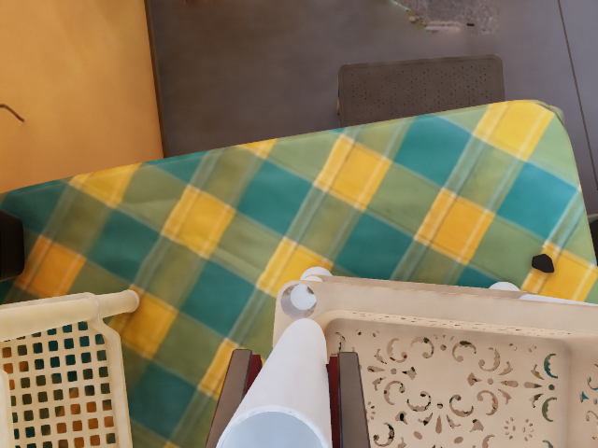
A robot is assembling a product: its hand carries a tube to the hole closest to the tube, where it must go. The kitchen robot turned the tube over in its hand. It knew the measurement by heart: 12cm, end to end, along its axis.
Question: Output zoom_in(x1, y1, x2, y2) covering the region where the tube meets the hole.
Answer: zoom_in(230, 230, 370, 370)
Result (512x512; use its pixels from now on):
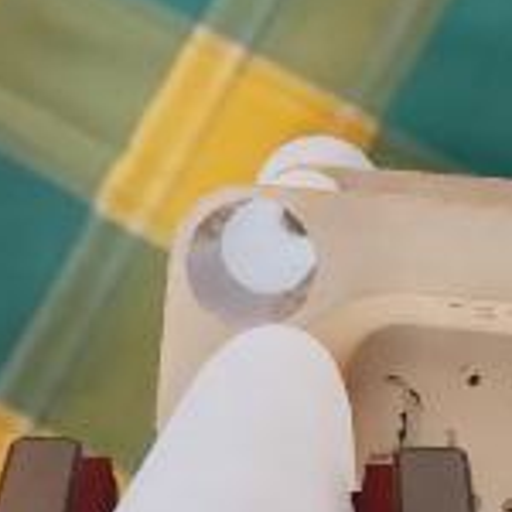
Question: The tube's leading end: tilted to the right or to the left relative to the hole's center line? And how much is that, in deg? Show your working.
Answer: Leading end at [274, 393]
50 mm back along its center line: [250, 492]
If it were straight, that would be at [235, 491]
The difference has a component of 14.4 px to the right
At about 12.21 px/mm, that's 14.4 / 12.21 = 1.2 mm
Its back end leans asin(1.2 / 50) = 1° that way, so its leading end points to the left
Answer: left, 1 degree
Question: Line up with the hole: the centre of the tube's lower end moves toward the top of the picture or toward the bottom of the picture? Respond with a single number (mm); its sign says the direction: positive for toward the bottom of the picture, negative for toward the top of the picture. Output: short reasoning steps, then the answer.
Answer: Leading end at [274, 393], hole at [250, 265]
Gap along the axis ≈ 21.9 mm
Pushed straight in, it lands at [285, 365]
Its miss has a component of 99.7 px toward the bottom of the picture
Scale that way ≈ 8.17 px/mm
Offset = 99.7 / 8.17 = 12.2 mm
Answer: -12.2
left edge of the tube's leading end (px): [205, 392]
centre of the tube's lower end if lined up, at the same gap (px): [235, 281]
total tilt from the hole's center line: 1 degree
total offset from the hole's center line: 13.0 mm
